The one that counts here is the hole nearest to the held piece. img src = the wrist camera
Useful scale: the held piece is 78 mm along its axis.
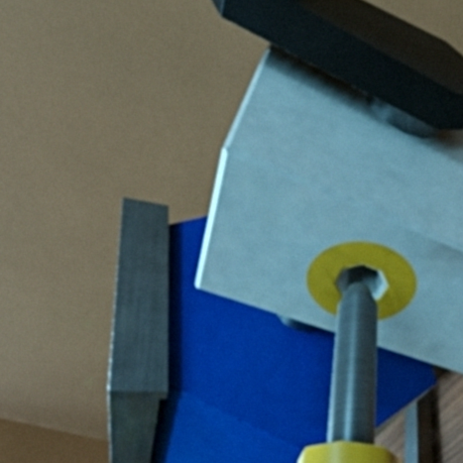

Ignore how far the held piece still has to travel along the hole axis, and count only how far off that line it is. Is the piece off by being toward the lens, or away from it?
Toward the lens, 9.3 mm.
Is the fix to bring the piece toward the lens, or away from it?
Away from the lens, 9.3 mm.
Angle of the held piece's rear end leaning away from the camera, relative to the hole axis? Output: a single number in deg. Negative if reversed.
5.1
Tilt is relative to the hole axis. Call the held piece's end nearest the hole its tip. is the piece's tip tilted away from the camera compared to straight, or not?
no
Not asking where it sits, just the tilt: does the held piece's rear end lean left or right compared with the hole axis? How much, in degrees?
right, 1.2°
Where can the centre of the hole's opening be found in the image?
(361, 285)
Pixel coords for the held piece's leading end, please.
(359, 288)
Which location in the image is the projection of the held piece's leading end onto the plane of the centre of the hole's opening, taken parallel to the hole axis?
(362, 254)
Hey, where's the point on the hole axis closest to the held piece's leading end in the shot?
(358, 318)
